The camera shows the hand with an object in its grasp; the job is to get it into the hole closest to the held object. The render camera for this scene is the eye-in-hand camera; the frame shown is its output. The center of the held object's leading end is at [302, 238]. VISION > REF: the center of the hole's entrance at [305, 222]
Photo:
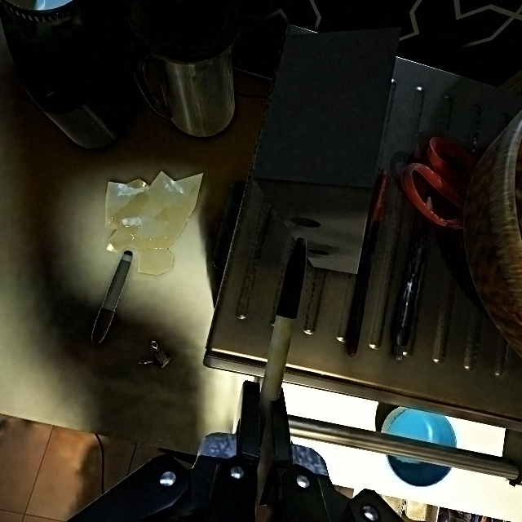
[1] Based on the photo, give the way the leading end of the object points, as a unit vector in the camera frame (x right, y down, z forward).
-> [0.21, -0.97, 0.10]
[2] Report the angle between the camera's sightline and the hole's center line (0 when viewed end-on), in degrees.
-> 74
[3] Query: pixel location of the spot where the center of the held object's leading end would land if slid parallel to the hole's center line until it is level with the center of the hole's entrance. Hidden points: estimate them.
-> [305, 223]
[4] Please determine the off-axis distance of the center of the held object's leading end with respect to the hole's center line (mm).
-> 2
